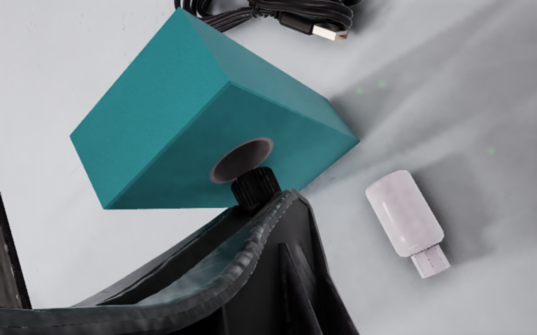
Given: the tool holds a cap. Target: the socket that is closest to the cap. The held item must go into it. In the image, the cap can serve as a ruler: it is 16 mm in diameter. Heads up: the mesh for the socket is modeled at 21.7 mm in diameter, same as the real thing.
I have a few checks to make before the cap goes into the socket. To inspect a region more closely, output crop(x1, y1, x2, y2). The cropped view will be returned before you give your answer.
crop(190, 110, 300, 220)
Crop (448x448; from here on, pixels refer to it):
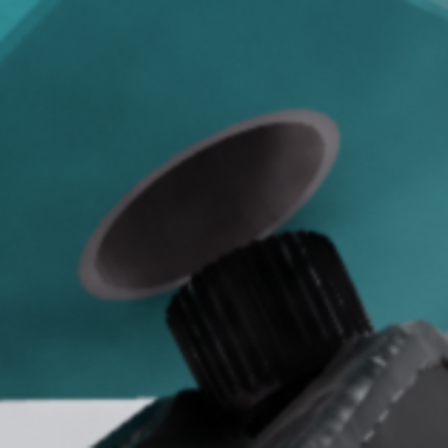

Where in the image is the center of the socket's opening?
(212,208)

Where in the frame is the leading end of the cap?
(248,278)

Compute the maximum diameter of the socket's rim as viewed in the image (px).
264 px

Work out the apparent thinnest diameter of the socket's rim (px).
105 px

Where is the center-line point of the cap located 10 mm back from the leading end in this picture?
(296,378)

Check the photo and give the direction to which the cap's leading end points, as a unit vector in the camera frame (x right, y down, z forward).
[-0.42, -0.83, 0.37]

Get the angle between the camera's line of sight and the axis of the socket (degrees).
67°

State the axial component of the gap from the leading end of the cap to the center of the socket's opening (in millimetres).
3.3 mm

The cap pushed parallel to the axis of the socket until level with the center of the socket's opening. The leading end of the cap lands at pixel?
(229,248)

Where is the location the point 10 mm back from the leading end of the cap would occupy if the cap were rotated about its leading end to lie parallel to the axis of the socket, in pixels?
(307,372)

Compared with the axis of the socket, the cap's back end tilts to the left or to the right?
Left

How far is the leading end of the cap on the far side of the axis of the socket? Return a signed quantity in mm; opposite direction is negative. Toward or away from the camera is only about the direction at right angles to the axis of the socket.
9.3

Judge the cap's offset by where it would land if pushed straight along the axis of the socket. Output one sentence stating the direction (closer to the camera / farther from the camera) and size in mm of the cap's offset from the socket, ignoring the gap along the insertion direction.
The cap is 9.3 mm farther from the camera.
